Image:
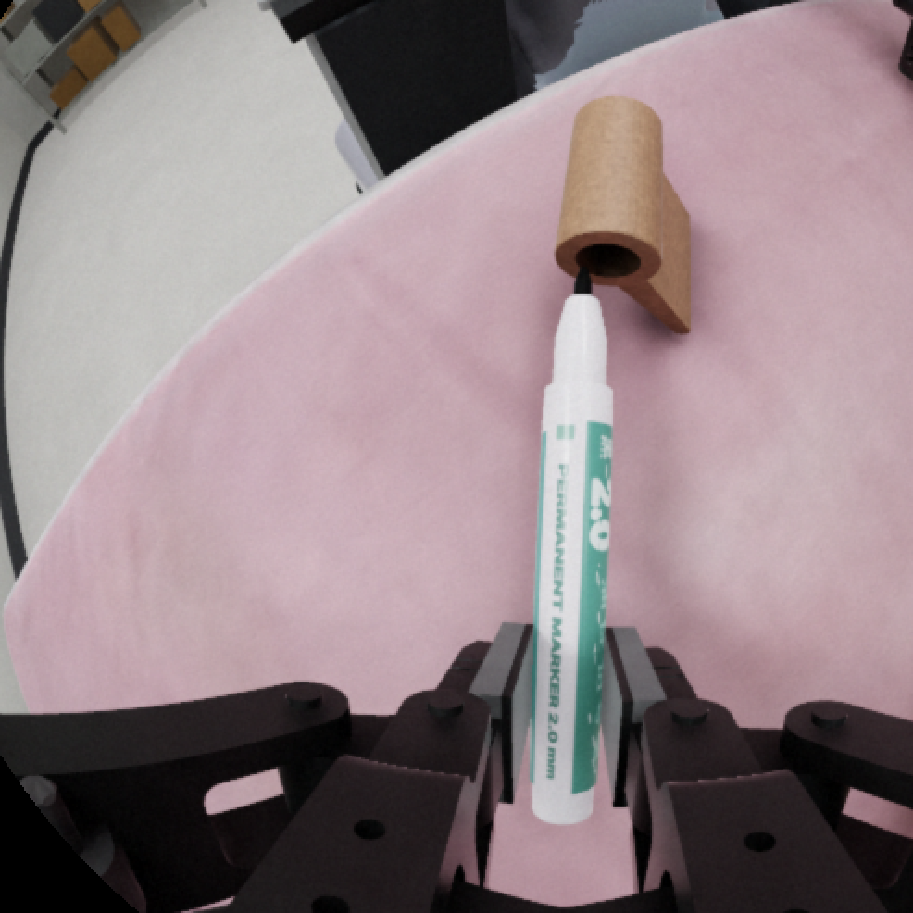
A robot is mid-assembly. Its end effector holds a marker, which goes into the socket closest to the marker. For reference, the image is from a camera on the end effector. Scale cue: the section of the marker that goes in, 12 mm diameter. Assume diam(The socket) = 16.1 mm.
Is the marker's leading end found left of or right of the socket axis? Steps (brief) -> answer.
Leading end at (583, 268), socket at (607, 261)
Gap along the axis ≈ 1.3 mm
Pushed straight in, it lands at (584, 264)
Its miss has a component of 23.1 px left
Scale that way ≈ 4.06 px/mm
Offset = 23.1 / 4.06 = 5.7 mm
Answer: left
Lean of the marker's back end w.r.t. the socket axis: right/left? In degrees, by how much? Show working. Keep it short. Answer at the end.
Leading end at (583, 268)
50 mm back along its center line: (575, 474)
If it were straight, that would be at (563, 473)
The difference has a component of 12.5 px right
At about 4.61 px/mm, that's 12.5 / 4.61 = 2.7 mm
Its back end leans asin(2.7 / 50) = 3° that way, so its leading end points left
Answer: right, 3°
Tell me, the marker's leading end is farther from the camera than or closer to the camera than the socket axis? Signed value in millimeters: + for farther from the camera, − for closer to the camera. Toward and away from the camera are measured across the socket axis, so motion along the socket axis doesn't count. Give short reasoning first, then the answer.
Leading end at (583, 268), socket at (607, 261)
Gap along the axis ≈ 1.3 mm
Pushed straight in, it lands at (584, 264)
Its miss has a component of 4.8 px farther from the camera
Scale that way ≈ 2.04 px/mm
Offset = 4.8 / 2.04 = 2.4 mm
Answer: 2.4
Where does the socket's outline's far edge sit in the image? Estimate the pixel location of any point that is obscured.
(605, 277)
